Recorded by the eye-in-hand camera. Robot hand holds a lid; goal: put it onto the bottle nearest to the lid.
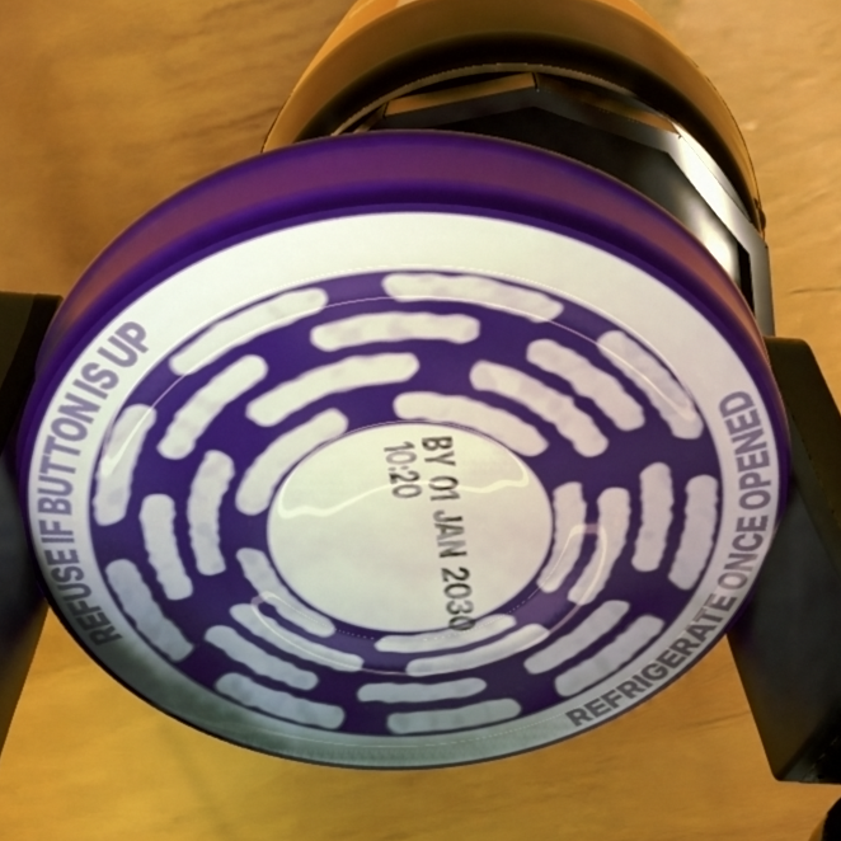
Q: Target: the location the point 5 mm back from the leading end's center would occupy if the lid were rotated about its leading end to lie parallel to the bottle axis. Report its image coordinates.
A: [405, 500]

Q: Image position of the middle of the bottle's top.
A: [509, 357]

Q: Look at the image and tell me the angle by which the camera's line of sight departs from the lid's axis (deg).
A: 41°

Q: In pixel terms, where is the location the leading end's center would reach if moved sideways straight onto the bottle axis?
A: [516, 467]

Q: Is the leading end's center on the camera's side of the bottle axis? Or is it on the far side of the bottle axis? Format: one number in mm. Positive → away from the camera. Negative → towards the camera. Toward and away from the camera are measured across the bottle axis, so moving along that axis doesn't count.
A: 0.7

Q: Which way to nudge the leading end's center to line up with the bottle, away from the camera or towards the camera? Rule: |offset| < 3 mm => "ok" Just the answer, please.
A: ok

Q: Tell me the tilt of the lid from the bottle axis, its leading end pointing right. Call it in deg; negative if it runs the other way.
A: -4

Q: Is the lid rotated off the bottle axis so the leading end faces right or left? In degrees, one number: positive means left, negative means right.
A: 4

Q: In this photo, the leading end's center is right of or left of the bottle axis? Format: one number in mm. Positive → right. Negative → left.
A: -9.8

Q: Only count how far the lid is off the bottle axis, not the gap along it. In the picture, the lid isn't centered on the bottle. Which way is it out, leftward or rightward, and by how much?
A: Leftward, 9.8 mm

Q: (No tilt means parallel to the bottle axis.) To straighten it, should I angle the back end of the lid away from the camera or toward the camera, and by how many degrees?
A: Toward the camera, 9 degrees

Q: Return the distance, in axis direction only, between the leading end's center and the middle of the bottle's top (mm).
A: 23.6 mm

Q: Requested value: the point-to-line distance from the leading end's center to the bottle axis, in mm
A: 9.8 mm
